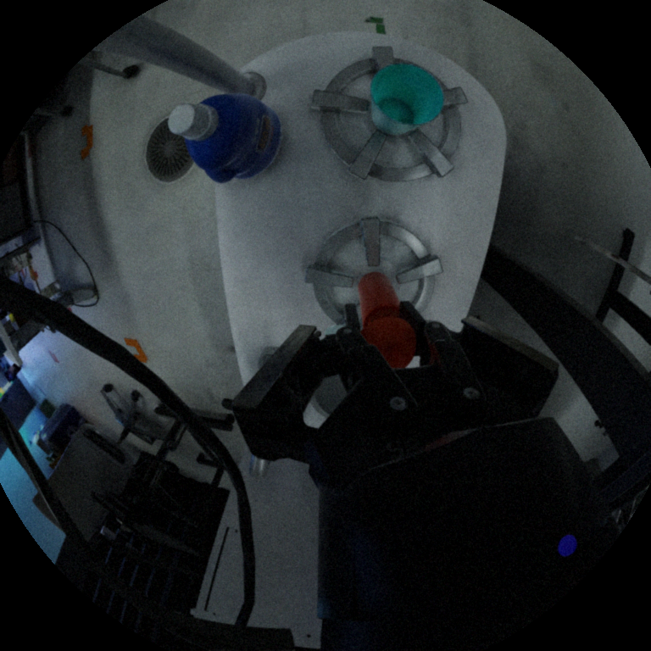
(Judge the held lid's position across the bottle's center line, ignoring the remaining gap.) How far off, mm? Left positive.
2 mm
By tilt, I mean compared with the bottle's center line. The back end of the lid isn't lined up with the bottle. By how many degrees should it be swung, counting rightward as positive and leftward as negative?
-6°
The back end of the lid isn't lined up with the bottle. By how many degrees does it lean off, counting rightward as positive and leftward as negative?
+6°
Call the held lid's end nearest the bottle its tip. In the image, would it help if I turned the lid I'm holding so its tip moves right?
Yes
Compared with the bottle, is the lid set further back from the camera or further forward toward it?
Further forward
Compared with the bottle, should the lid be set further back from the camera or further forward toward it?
Further back
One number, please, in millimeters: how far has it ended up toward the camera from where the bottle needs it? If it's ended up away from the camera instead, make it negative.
+15 mm
